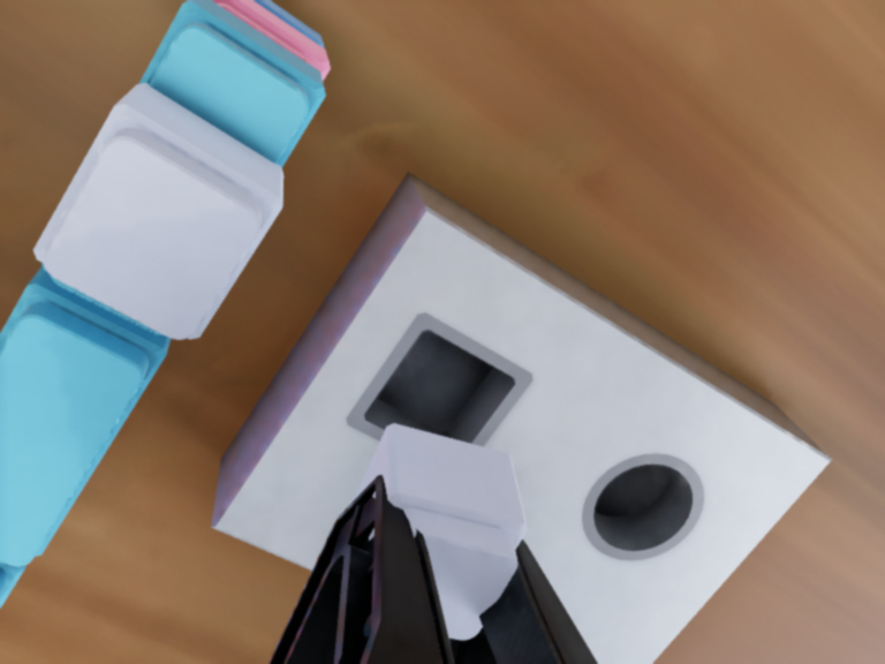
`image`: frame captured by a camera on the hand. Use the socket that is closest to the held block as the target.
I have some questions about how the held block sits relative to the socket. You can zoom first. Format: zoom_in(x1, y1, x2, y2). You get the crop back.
zoom_in(180, 224, 620, 664)
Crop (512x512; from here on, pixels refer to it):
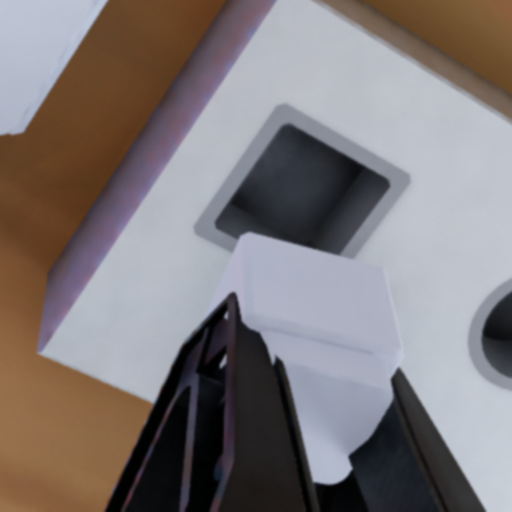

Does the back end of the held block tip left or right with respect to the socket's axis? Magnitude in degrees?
Left, 6°

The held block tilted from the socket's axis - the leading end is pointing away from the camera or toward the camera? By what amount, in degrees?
Toward, 7°

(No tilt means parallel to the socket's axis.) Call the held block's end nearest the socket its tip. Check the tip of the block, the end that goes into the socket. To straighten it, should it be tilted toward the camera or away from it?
Away from it

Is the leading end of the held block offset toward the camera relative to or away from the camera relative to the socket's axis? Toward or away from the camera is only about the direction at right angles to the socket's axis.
Toward

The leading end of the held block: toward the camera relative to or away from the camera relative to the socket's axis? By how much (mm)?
Toward, 3.9 mm

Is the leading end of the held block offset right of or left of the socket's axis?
Left

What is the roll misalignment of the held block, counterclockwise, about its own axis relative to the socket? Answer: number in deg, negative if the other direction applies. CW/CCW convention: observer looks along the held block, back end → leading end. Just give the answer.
13

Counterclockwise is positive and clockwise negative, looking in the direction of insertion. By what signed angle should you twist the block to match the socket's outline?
-13°

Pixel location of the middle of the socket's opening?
[302, 204]

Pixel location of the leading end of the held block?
[288, 305]

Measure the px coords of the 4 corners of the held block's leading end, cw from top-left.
[243, 228], [388, 267], [329, 374], [191, 342]

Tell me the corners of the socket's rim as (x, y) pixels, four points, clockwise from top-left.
[284, 120], [393, 182], [319, 281], [211, 226]

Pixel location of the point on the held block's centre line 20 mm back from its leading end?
[300, 421]

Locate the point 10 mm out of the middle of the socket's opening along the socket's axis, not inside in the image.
[312, 234]

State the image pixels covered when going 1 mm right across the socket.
6.2

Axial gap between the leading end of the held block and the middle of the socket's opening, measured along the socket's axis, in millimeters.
32.2 mm

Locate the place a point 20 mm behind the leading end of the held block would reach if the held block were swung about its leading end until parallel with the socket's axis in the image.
[312, 402]

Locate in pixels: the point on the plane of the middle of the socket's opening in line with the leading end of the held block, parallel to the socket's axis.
[260, 194]
